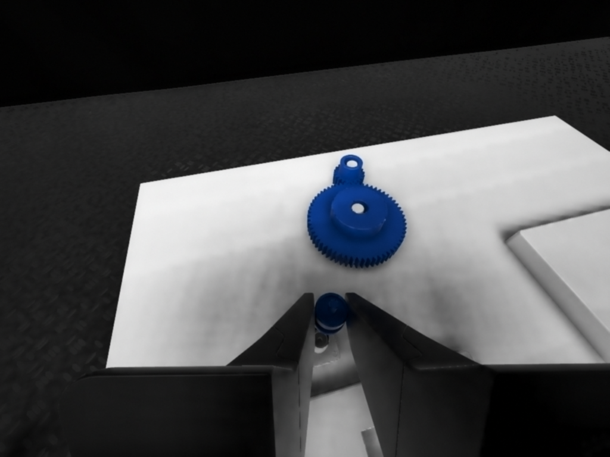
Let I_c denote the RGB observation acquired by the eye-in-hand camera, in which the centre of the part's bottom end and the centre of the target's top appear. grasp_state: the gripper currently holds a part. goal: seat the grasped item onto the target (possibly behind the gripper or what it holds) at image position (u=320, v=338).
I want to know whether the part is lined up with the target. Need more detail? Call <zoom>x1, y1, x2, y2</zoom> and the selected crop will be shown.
<zoom>290, 260, 390, 360</zoom>
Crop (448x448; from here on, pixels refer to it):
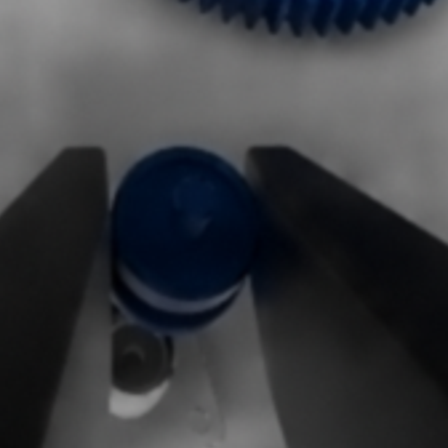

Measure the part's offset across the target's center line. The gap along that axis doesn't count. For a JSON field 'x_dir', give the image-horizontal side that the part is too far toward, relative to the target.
right

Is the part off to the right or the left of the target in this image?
The right

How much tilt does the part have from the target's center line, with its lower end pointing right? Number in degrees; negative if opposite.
0

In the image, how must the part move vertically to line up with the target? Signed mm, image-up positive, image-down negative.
-8.3 mm

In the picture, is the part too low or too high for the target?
It's too high in the picture.

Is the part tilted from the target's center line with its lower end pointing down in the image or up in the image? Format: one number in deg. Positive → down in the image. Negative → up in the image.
-1

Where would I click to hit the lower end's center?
[171, 258]

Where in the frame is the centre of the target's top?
[135, 351]

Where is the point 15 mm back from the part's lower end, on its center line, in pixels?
[186, 220]

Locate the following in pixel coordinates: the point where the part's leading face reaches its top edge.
[167, 185]

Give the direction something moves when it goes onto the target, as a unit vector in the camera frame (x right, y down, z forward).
[0.00, 0.56, 0.83]

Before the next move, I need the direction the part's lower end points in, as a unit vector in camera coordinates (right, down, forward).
[-0.01, 0.54, 0.84]

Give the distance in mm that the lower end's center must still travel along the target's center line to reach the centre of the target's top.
Unclear from nearly end-on: roughly 0 to 10 mm. A look from the side would settle it.

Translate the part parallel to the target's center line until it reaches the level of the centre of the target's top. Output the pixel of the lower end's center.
[169, 264]
